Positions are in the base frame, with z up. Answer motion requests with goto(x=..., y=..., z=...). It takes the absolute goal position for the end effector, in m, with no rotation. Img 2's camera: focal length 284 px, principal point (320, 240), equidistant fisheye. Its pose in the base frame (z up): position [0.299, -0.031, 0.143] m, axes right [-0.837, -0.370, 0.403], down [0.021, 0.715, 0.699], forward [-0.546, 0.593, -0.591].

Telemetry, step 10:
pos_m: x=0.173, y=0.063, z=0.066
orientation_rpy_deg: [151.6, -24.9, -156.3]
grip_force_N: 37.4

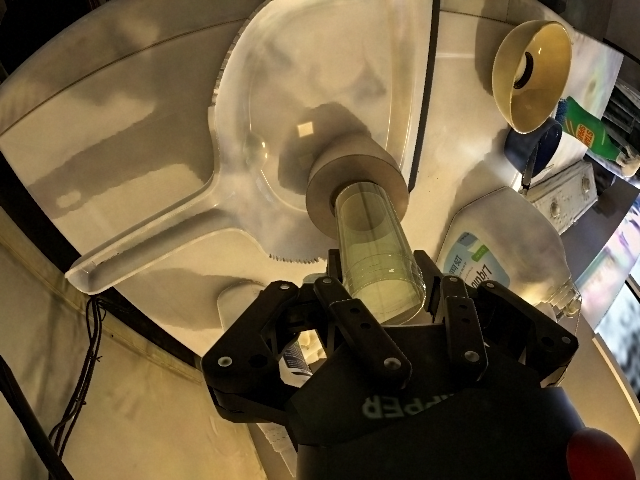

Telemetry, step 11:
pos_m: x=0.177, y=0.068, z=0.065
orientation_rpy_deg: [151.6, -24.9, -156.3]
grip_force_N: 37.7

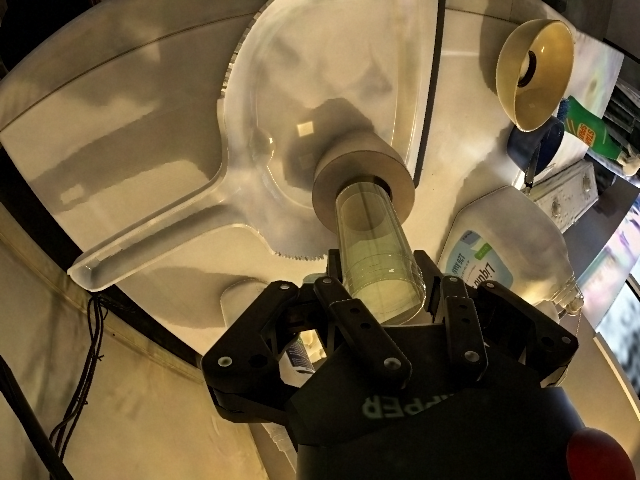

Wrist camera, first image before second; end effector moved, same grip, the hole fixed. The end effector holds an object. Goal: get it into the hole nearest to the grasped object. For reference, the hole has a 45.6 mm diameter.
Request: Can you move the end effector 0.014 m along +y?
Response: goto(x=0.177, y=0.082, z=0.065)
